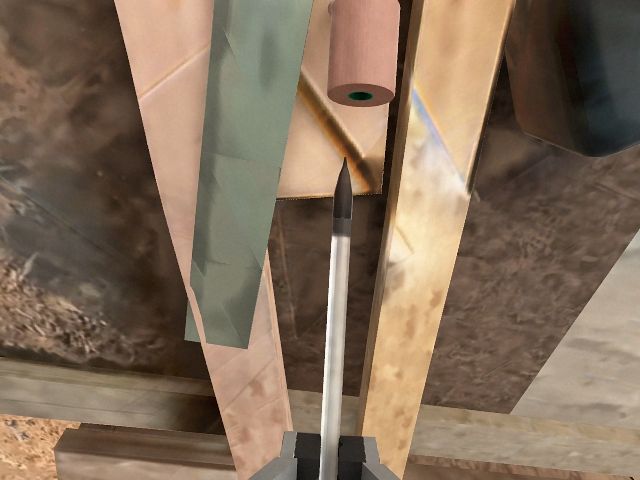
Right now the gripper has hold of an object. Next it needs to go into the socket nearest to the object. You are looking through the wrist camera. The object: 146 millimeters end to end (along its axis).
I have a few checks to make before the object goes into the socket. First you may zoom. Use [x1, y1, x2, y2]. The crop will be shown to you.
[250, 50, 460, 260]
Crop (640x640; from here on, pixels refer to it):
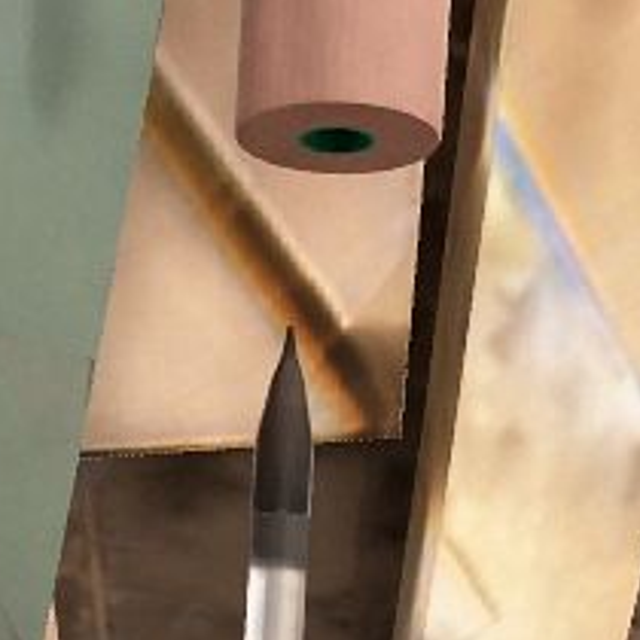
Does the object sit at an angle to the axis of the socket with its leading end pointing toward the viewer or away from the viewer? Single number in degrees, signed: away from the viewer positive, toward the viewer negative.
3
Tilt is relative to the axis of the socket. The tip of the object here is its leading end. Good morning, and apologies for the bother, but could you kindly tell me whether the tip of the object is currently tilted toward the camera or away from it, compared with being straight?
Away
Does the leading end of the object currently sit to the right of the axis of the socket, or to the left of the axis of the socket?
left
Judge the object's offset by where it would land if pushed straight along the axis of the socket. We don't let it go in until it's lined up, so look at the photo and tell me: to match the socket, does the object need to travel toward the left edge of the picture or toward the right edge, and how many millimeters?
Toward the right edge, 4.5 mm
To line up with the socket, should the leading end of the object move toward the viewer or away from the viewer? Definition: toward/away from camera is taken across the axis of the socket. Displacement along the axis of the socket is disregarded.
toward
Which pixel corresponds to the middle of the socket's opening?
(336,140)
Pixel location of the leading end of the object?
(290,326)
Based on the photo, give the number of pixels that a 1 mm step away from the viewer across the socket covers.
2.8
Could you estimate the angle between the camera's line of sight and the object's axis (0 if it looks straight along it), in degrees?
75°
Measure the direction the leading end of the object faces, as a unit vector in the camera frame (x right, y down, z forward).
[0.06, -1.00, 0.04]
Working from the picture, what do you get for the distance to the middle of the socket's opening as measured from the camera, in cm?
16.5 cm
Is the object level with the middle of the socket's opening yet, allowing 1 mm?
no
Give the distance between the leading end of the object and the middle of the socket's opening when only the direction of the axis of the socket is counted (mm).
23.3 mm
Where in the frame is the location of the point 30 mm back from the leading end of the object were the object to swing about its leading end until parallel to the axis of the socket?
(277,555)
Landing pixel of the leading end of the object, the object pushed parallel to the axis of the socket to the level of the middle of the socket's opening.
(301,148)
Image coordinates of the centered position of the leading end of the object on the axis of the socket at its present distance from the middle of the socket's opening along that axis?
(326,323)
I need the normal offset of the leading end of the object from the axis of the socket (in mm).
5.7 mm
